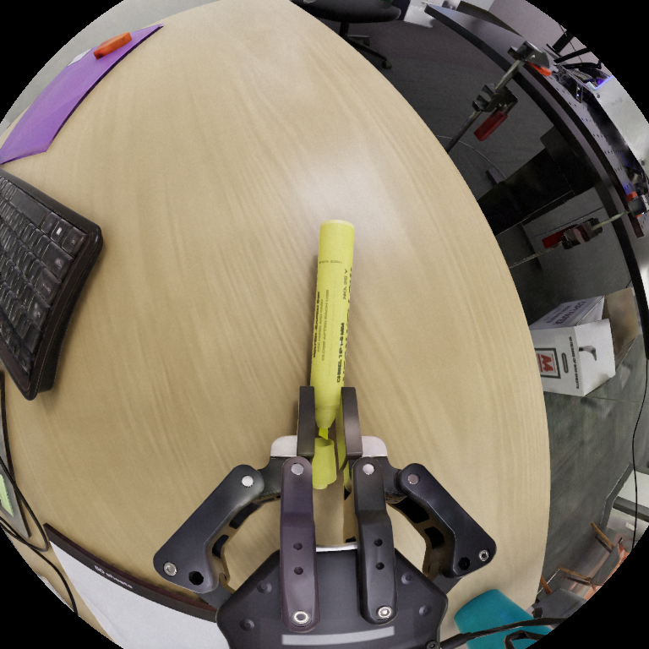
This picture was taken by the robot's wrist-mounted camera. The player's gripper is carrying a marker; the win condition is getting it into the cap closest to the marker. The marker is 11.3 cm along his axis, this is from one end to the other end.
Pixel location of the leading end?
(324, 438)

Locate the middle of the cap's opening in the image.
(320, 442)

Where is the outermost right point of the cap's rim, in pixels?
(332, 442)

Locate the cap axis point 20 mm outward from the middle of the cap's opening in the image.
(320, 407)

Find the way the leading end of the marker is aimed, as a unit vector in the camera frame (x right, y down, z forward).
[-0.07, 1.00, 0.02]

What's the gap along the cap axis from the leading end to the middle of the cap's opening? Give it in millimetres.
2 mm

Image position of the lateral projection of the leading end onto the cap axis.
(320, 438)

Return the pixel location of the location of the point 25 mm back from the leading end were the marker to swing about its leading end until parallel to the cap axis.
(325, 394)

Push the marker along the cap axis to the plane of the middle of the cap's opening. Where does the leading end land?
(324, 442)

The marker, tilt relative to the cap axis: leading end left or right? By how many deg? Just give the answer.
Left, 3°

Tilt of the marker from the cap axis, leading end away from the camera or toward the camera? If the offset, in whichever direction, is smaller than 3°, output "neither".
Away

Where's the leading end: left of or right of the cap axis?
Right
